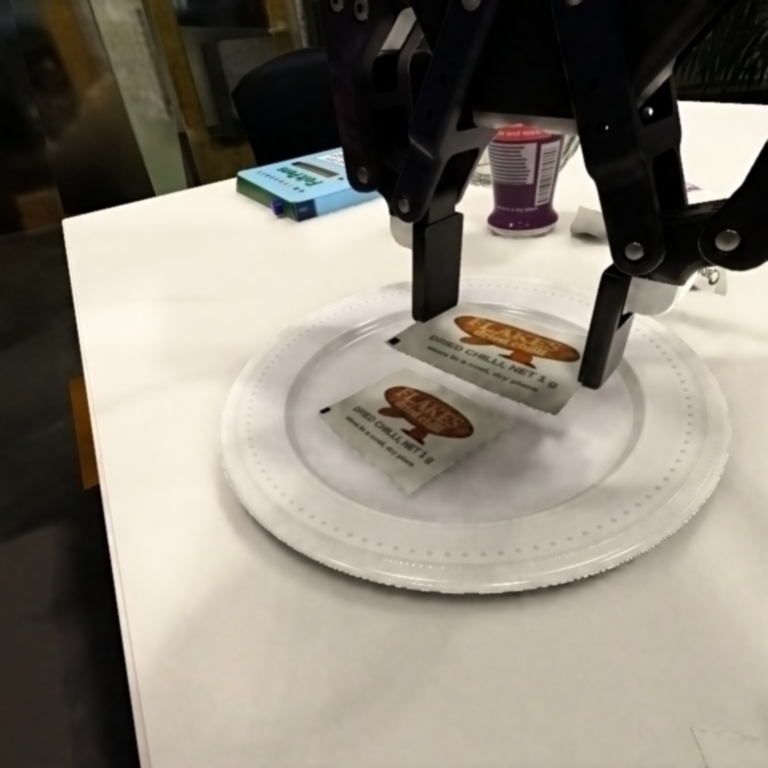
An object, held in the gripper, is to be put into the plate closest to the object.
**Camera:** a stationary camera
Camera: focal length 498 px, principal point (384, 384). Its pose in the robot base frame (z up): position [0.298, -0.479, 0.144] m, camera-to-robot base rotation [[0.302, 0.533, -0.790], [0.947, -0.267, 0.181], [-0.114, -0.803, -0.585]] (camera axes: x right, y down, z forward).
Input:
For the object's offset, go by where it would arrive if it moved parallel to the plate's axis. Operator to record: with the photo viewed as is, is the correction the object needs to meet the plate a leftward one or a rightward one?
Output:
Leftward
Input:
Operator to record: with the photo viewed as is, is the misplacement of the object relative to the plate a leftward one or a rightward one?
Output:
Rightward
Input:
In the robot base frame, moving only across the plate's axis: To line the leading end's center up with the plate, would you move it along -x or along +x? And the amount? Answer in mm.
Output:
23.7 mm -x
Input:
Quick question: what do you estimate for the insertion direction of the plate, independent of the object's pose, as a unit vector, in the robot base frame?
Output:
[0.00, 0.00, -1.00]
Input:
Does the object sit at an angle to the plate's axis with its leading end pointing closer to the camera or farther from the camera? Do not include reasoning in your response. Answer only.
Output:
Closer
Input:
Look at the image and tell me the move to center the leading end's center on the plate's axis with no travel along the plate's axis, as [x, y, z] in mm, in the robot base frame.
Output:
[-23.7, -6.8, 0.0]
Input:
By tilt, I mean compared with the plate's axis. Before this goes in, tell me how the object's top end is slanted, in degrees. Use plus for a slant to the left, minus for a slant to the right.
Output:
-5°
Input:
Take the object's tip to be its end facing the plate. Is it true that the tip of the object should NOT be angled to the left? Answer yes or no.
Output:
yes
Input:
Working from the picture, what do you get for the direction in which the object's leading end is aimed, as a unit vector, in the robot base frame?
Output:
[-0.01, -0.09, -1.00]
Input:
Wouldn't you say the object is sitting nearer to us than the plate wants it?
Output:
Yes
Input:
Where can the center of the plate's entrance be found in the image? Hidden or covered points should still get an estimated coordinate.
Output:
(454, 372)
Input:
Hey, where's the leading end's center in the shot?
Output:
(498, 350)
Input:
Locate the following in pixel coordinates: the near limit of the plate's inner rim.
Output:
(445, 564)
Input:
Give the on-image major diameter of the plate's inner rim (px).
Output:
469
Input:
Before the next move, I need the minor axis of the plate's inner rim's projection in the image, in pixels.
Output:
286
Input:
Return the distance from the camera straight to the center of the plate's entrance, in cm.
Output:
20.4 cm
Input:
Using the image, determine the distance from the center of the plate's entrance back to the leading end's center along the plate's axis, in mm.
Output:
22.1
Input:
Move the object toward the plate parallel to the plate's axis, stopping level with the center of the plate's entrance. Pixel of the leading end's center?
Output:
(497, 400)
